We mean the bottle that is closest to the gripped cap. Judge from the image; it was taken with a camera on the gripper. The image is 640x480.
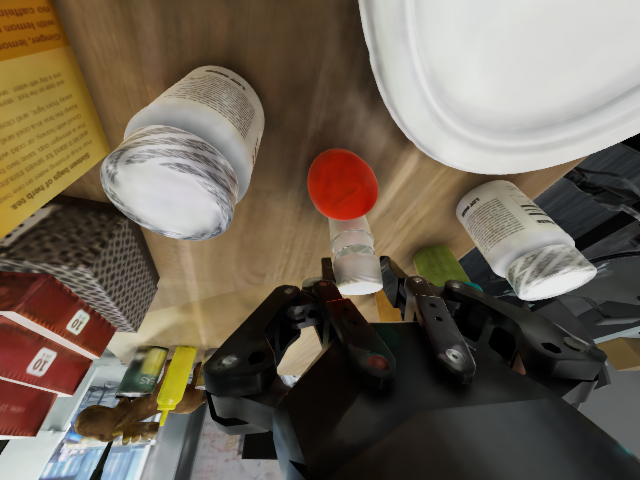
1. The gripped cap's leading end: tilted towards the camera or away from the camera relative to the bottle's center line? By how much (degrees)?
14° towards
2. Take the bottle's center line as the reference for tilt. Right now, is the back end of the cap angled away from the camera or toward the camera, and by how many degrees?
Away from the camera, 14 degrees
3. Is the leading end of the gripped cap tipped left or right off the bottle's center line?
right
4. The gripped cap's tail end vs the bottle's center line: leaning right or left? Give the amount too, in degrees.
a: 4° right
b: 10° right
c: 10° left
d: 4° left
d
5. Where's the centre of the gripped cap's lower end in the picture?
(355, 262)
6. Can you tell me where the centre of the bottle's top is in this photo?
(354, 257)
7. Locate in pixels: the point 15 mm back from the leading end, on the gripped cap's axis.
(358, 282)
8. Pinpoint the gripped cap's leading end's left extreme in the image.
(332, 264)
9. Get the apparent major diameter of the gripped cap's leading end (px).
47
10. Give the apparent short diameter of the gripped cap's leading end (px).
17
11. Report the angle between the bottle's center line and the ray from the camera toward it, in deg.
54
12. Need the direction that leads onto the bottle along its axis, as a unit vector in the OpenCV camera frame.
[-0.05, -0.74, 0.67]
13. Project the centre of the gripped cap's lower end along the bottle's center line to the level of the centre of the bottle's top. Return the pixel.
(354, 255)
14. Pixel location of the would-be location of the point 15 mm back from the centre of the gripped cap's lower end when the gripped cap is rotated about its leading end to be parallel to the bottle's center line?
(359, 280)
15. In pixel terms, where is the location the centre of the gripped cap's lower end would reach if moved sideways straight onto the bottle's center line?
(355, 263)
